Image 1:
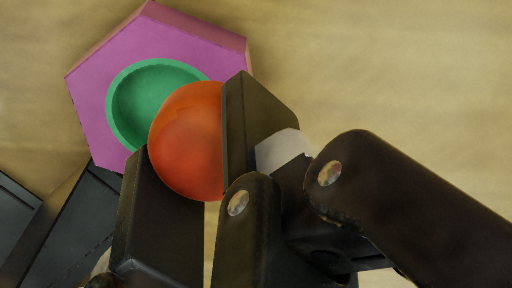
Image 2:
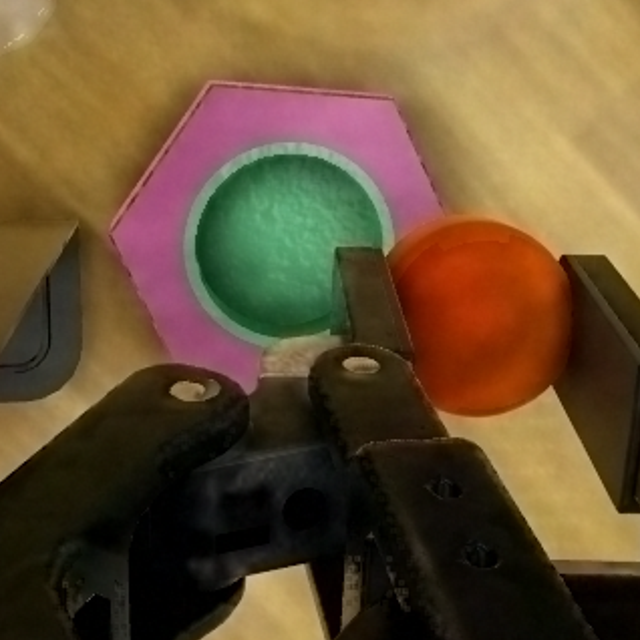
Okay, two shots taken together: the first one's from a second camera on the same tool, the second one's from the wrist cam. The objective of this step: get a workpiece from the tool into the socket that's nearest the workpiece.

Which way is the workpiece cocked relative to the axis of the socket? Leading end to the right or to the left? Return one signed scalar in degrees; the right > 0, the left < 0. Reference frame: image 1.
+4
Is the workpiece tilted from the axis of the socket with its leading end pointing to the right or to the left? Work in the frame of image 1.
Right
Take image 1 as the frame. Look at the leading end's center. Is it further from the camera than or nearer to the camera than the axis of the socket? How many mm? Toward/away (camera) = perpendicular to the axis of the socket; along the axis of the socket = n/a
Nearer, 19 mm
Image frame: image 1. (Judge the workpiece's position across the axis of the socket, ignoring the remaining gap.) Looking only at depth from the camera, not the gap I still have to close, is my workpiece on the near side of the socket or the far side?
It's on the near side.
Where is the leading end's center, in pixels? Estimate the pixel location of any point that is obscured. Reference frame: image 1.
(212, 131)
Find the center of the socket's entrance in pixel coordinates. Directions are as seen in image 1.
(165, 114)
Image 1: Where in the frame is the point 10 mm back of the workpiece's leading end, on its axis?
(206, 150)
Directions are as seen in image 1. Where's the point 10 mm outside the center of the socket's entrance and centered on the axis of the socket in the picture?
(159, 129)
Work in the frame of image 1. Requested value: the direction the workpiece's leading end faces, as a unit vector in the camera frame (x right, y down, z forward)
[0.09, -0.50, 0.86]
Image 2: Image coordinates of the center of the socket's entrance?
(289, 247)
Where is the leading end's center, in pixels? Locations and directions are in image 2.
(462, 307)
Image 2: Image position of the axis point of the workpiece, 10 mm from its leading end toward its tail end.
(477, 320)
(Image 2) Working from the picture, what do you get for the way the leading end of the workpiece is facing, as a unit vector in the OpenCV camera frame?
[-0.02, -0.07, 1.00]
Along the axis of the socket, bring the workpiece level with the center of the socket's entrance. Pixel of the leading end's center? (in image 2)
(413, 262)
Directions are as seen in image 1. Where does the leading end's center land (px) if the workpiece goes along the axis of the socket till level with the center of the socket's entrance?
(222, 76)
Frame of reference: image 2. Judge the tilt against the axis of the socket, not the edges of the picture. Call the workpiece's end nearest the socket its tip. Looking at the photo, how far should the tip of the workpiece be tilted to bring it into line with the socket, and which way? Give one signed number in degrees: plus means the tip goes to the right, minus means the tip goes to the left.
-2°
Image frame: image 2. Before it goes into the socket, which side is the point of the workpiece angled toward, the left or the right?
It's angled toward the right.
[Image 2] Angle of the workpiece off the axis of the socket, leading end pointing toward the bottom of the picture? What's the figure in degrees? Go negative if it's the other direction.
+4
